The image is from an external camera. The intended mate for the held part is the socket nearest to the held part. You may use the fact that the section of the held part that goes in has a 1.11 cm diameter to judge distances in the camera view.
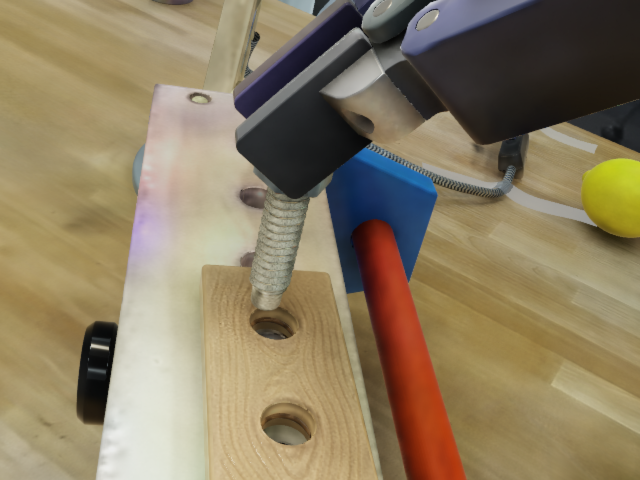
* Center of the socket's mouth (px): (274, 322)
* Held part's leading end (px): (264, 302)
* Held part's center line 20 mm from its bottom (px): (277, 245)
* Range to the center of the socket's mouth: 22.6 cm
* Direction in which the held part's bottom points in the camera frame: [-0.20, 0.81, 0.55]
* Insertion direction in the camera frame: [-0.19, 0.80, 0.57]
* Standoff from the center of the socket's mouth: 4.4 mm
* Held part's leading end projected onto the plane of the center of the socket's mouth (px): (262, 313)
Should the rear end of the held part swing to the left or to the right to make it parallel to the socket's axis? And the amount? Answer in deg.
Left, 1 deg
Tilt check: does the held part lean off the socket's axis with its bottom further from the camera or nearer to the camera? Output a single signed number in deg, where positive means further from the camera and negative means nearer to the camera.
-1
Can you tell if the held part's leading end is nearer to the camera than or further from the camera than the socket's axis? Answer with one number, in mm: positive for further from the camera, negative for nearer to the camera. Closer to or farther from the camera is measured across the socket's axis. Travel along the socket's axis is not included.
+2.6
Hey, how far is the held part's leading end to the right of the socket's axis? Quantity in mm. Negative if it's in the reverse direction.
-3.7
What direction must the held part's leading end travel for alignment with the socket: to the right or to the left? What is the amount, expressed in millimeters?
Right, 3.7 mm
